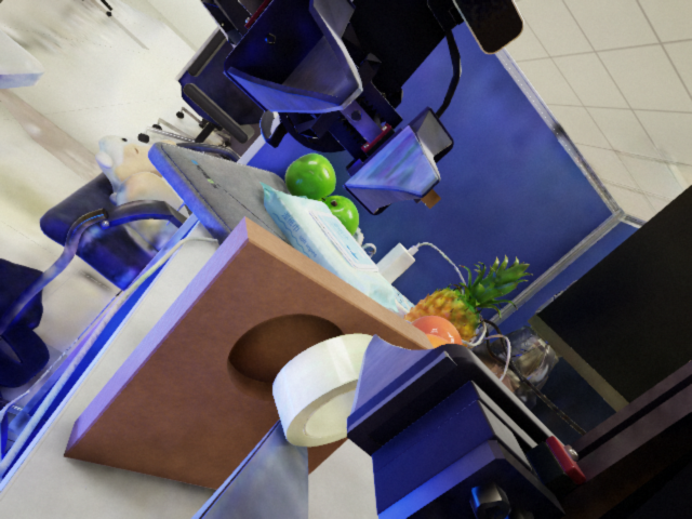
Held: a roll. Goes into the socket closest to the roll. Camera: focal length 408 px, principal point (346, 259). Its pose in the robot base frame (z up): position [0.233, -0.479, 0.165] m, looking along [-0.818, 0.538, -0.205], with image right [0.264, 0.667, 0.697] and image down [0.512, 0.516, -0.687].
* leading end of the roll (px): (329, 370)
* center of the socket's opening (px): (289, 360)
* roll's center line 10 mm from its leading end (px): (339, 393)
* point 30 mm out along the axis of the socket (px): (303, 421)
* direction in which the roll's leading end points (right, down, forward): [-0.39, -0.66, 0.64]
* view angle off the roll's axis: 62.4°
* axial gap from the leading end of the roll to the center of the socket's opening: 12.3 mm
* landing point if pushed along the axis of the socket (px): (322, 349)
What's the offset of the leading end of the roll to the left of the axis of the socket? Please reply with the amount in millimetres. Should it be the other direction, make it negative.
-14.1
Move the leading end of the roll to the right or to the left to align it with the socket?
left
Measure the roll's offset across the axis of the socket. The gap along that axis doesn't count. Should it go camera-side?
No.
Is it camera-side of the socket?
Yes.
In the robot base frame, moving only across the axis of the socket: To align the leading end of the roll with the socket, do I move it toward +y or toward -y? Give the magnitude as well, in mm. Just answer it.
7.5 mm -y
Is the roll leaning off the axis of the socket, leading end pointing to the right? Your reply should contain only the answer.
no
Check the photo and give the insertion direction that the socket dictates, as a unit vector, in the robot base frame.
[-1.00, 0.00, 0.00]
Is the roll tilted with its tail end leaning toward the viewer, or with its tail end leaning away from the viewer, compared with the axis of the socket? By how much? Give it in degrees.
13.5° away
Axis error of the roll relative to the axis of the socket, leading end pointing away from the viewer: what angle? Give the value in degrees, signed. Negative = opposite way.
-13.5
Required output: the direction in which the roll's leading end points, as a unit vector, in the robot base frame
[-0.97, -0.25, 0.04]
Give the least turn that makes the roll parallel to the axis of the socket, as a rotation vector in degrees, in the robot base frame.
[0, -3, -15]
